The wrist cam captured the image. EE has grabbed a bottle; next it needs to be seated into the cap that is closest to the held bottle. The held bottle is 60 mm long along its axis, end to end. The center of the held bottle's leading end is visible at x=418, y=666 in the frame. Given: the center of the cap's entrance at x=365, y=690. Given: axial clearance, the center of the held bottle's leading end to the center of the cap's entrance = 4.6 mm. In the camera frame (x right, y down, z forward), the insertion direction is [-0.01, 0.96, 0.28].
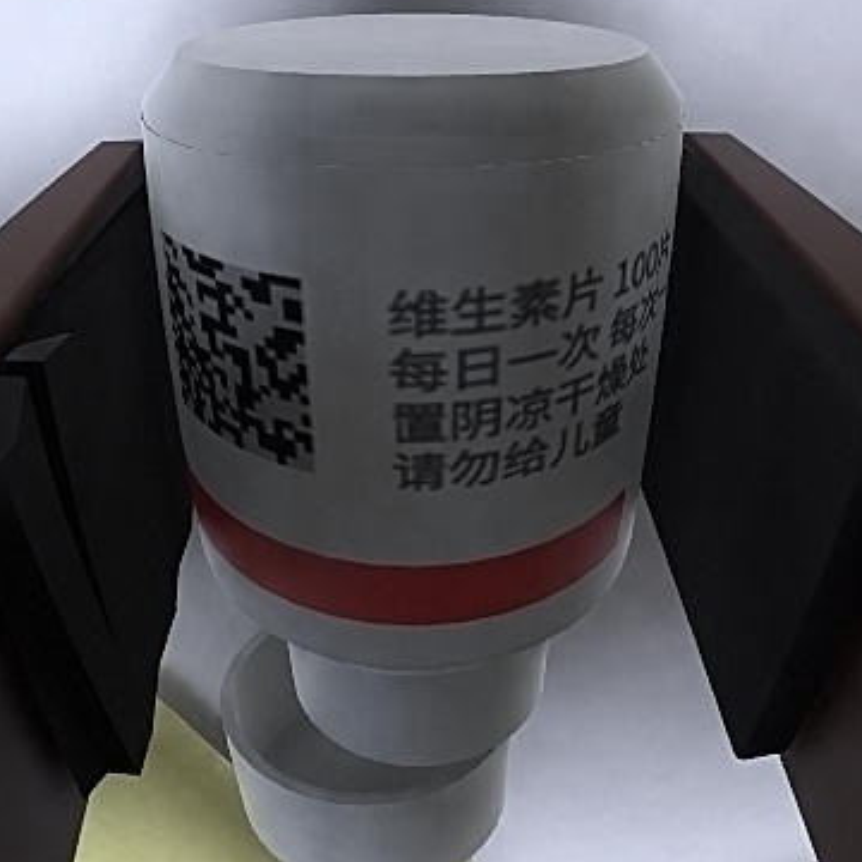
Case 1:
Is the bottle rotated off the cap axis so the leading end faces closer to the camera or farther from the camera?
Farther
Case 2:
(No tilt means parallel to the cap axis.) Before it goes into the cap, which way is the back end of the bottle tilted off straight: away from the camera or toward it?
The back end is tilted 4.1° toward the camera.
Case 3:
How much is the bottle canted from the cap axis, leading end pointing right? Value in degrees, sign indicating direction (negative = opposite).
0.1
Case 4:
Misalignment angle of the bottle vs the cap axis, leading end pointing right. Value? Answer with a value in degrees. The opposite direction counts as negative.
0.1
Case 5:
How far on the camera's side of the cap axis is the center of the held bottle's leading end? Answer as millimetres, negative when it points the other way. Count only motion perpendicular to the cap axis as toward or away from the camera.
1.2
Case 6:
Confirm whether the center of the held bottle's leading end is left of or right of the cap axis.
Right
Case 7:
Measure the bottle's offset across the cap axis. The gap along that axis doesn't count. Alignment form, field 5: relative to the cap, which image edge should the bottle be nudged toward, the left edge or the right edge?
Left edge
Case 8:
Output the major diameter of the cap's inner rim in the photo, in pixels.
268
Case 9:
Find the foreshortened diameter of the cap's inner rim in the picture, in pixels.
188
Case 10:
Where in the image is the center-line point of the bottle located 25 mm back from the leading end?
x=415, y=470
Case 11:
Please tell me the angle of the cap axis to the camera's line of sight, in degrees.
42.7
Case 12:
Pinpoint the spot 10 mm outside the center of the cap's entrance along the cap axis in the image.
x=360, y=622
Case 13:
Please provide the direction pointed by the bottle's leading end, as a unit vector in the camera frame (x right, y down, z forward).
[-0.01, 0.94, 0.35]
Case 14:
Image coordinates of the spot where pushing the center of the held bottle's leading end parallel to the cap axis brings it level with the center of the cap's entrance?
x=419, y=696
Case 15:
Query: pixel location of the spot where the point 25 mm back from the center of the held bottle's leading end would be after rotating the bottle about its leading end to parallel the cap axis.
x=414, y=458
